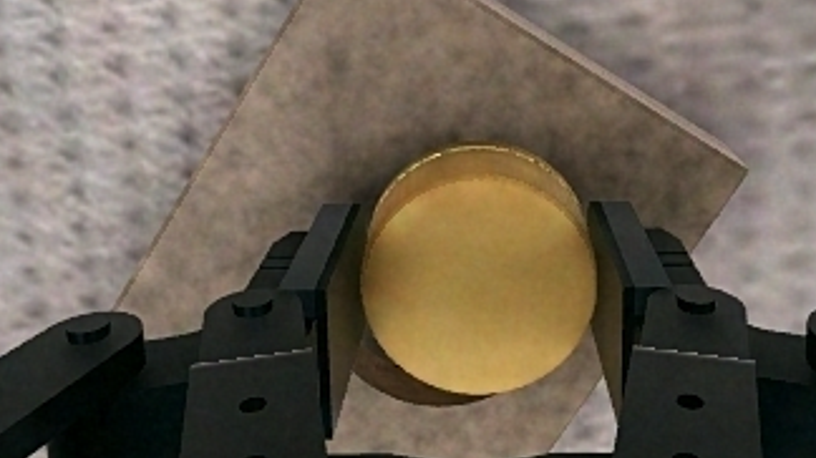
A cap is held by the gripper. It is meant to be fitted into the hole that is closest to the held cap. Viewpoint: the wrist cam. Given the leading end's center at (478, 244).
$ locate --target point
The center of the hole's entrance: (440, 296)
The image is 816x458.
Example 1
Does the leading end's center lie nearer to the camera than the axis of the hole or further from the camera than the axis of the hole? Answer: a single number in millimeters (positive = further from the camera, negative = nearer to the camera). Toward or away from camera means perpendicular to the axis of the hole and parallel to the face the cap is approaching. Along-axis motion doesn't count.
-11.6
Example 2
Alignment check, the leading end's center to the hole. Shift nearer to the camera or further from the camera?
further
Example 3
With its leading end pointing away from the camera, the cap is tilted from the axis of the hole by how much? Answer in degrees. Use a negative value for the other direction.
-1
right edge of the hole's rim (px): (561, 299)
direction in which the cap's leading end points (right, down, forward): [-0.01, -0.19, 0.98]
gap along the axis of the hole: 2.8 mm
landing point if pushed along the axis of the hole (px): (477, 238)
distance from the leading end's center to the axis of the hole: 13.4 mm
